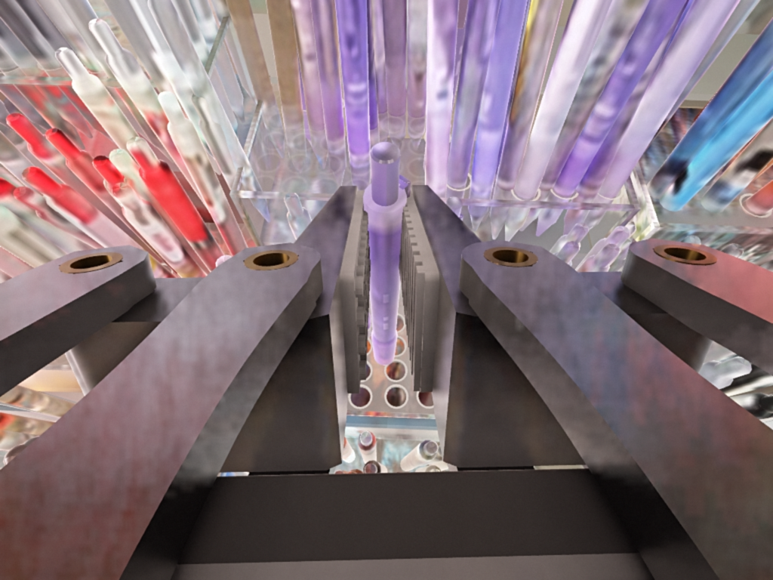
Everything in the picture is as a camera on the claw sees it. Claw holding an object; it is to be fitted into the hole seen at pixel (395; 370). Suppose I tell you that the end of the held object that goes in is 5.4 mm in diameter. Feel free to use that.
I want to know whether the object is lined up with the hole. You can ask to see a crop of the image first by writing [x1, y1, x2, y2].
[330, 310, 430, 410]
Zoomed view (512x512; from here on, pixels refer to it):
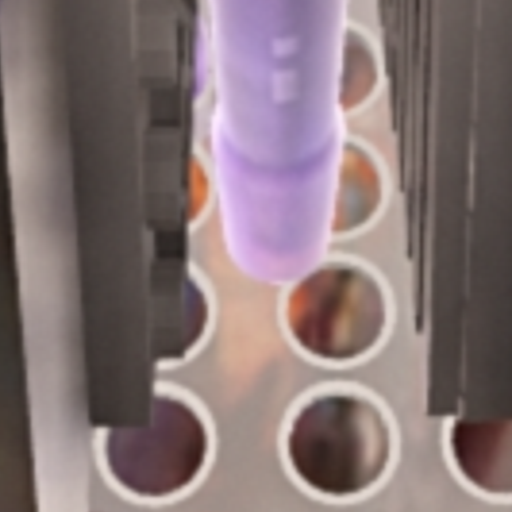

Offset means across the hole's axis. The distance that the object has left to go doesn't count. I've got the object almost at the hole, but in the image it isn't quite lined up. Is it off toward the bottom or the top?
bottom

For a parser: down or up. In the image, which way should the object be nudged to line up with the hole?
up

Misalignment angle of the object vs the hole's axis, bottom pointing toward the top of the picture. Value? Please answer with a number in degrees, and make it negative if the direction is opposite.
0

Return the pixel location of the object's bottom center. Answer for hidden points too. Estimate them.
(277, 278)

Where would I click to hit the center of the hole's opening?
(336, 309)

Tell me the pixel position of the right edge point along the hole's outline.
(386, 309)

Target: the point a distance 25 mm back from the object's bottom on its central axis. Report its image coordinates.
(277, 201)

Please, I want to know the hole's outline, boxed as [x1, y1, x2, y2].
[286, 260, 386, 359]

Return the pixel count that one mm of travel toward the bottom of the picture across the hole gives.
8.6

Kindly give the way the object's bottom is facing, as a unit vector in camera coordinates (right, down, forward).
[-0.01, 0.46, 0.89]

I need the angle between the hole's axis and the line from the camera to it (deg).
15

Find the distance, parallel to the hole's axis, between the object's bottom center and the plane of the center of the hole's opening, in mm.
22.7 mm

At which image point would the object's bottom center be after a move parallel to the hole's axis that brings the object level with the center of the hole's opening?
(276, 333)
